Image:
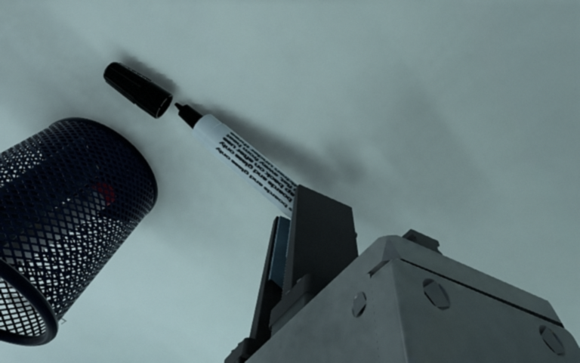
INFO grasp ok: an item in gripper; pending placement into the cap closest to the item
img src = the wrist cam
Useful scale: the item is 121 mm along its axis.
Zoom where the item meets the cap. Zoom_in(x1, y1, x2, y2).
zoom_in(130, 70, 230, 170)
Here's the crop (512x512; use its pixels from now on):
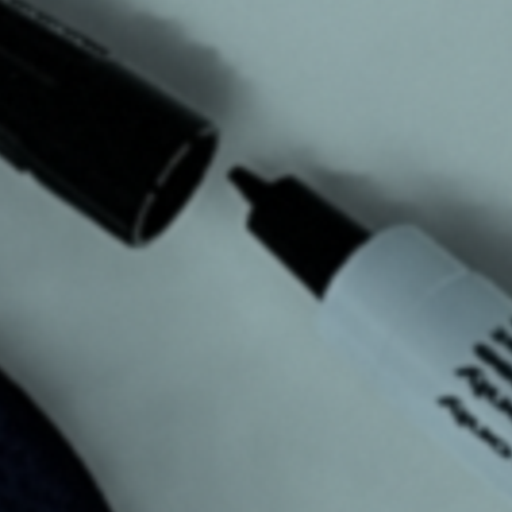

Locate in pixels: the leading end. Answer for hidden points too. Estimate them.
[234, 172]

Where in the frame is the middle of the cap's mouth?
[177, 187]

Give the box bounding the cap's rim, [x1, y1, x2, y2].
[139, 133, 215, 241]

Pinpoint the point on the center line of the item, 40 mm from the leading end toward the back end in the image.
[509, 399]

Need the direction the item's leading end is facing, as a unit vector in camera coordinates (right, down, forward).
[-0.77, -0.63, 0.12]

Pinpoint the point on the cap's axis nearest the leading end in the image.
[201, 203]

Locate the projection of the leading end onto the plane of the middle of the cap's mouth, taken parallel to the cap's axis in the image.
[211, 157]

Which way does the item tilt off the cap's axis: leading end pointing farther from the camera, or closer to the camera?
farther

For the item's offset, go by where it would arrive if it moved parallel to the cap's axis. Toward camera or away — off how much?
4.9 mm away from the camera.
